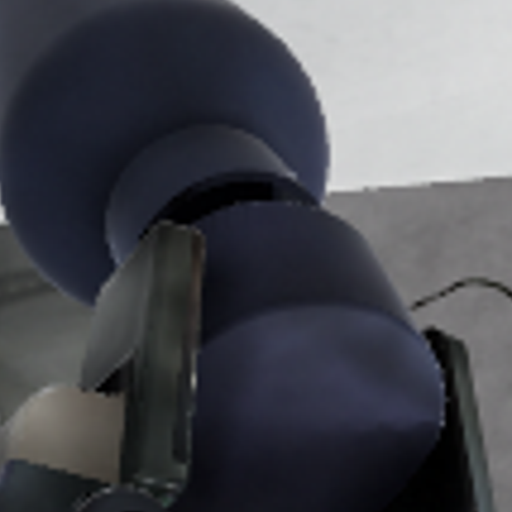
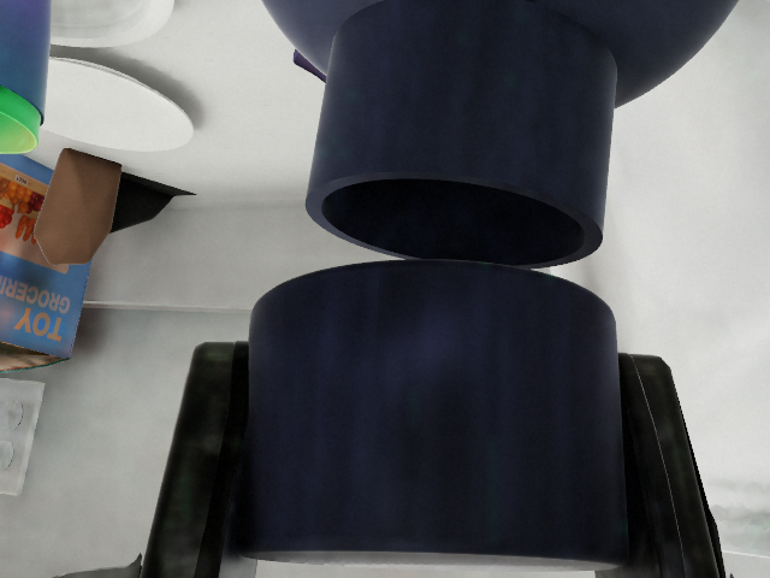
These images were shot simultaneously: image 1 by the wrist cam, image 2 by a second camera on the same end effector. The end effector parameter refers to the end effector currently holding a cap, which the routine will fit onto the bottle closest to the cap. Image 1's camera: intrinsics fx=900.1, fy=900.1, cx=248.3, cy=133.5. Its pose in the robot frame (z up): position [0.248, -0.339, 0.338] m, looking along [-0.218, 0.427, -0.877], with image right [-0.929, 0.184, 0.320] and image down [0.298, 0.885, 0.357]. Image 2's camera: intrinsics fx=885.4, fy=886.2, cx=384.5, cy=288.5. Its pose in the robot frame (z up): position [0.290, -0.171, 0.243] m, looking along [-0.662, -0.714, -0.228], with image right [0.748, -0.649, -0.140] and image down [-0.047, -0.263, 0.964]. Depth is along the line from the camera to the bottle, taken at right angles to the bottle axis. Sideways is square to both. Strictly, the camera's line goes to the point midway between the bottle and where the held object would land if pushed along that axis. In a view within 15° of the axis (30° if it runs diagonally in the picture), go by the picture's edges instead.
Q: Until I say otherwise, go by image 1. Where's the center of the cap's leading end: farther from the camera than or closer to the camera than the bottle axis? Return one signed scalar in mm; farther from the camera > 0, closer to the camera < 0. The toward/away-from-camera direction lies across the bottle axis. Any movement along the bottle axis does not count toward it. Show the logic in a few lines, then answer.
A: Image 1: leading end at [258, 314], bottle at [234, 267]
Image 2: leading end at [431, 321], bottle at [451, 228]
Let g be the gap along the axis, d the offset away from image 1's camera, and s the offset to the right in image 1
s ≈ -0.7 mm
In image 1 it looks 8.4 mm out along the axis: 0.57 g + 0.82 d = 8.4
In image 2 it looks 11.3 mm out along the axis: 0.95 g - 0.18 d + 0.25 s = 11.3
Solving: g = 12.4 mm, d = 1.6 mm
So: 1.6
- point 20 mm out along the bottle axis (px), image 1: [274, 331]
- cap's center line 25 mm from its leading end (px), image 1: [292, 422]
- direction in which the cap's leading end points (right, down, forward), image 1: [-0.18, -0.41, 0.90]
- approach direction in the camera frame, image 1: [-0.32, -0.36, 0.88]
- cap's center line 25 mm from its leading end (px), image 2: [428, 539]
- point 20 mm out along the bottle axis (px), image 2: [430, 388]
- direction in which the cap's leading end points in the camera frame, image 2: [0.03, -0.94, 0.33]
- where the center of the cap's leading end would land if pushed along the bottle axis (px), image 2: [444, 223]
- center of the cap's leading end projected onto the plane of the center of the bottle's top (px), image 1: [235, 276]
